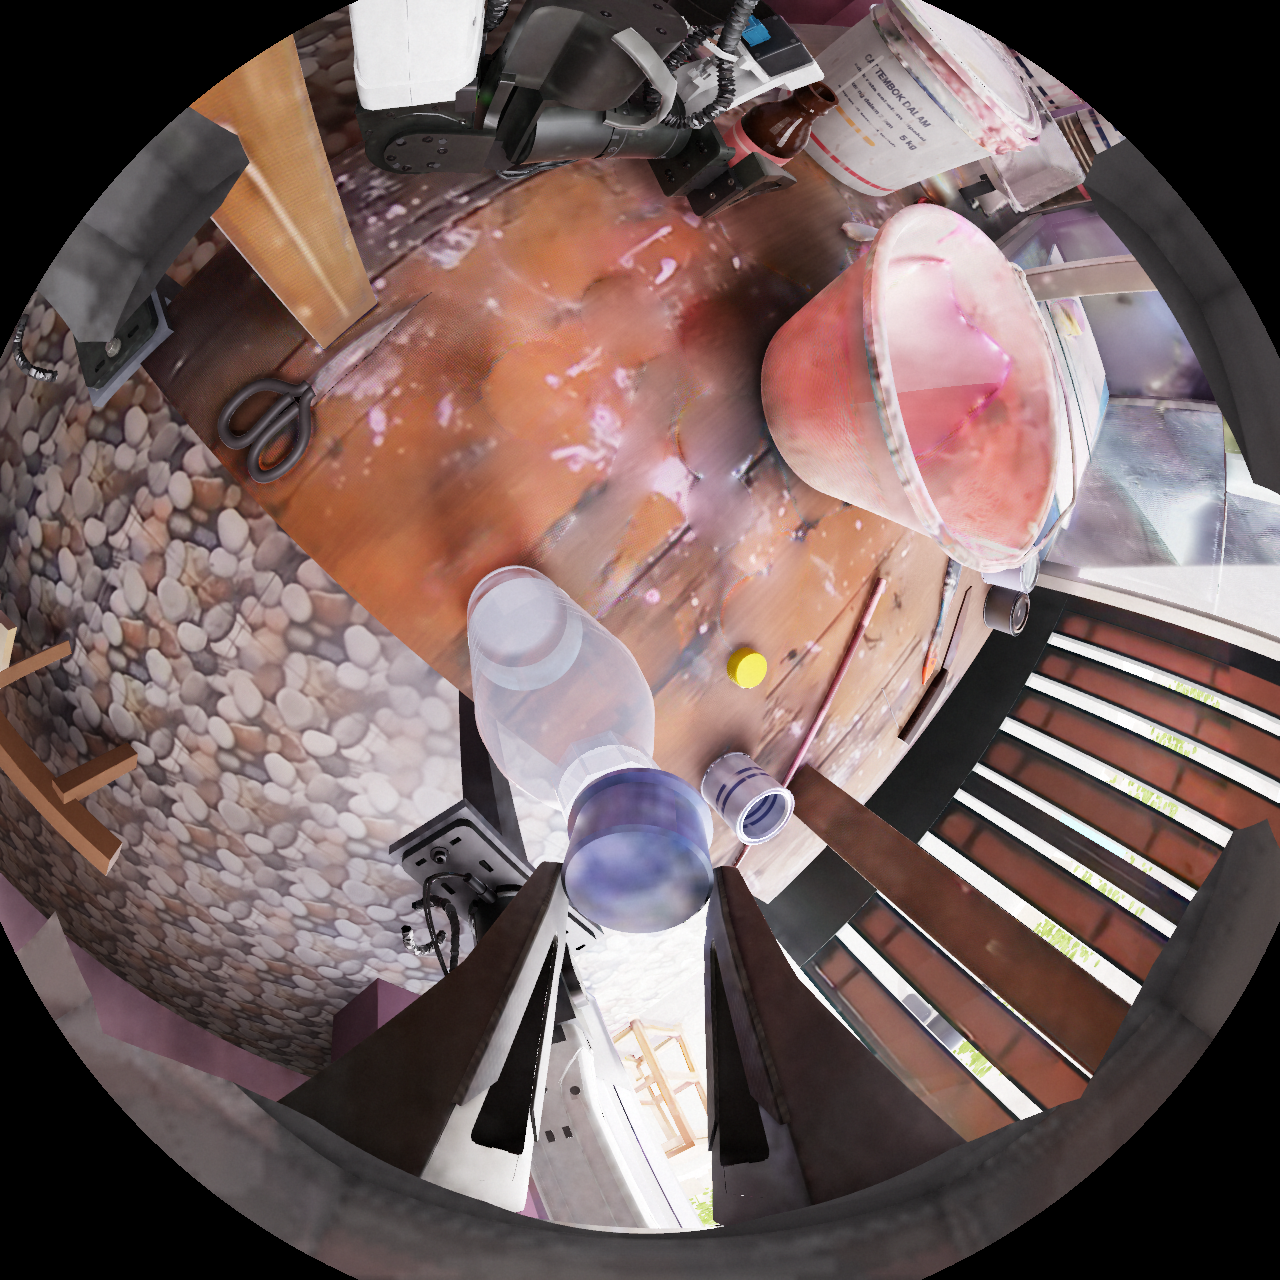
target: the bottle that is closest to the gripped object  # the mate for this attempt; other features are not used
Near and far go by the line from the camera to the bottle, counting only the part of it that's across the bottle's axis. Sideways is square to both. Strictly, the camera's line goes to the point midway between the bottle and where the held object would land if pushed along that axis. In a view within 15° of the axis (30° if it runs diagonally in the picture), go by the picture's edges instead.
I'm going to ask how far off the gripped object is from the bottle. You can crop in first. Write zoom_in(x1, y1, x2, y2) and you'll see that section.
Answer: zoom_in(560, 650, 810, 900)
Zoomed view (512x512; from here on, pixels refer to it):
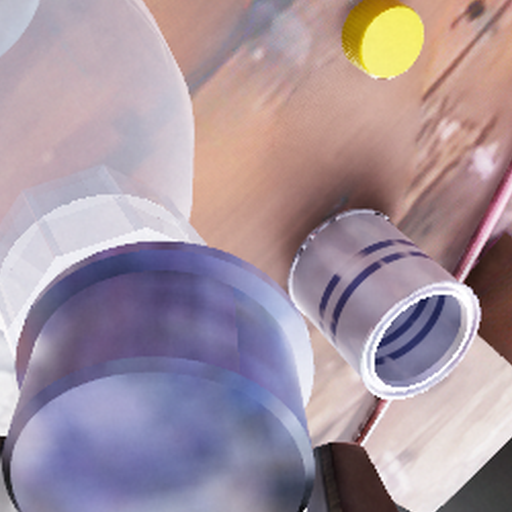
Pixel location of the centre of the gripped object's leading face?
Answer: (164, 367)
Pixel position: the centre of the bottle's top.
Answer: (123, 329)
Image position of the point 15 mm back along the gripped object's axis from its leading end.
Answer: (159, 453)
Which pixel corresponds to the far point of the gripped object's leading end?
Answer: (214, 468)
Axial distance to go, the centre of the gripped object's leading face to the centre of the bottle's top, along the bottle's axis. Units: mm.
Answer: 7.3 mm
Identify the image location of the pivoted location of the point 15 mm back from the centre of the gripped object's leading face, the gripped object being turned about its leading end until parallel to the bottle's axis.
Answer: (217, 452)
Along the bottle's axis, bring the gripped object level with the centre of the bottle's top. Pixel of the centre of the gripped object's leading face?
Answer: (142, 330)
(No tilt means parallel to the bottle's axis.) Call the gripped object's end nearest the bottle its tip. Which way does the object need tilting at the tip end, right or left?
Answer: Left
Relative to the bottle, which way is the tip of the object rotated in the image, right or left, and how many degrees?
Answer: Right, 19 degrees
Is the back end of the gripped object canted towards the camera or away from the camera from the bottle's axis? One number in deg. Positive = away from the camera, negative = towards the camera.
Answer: -12
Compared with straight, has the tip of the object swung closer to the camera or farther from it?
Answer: farther
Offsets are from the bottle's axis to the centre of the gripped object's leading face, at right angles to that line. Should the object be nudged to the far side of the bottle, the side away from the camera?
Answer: No
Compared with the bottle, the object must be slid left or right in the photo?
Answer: Left
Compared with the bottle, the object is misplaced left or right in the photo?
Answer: Right
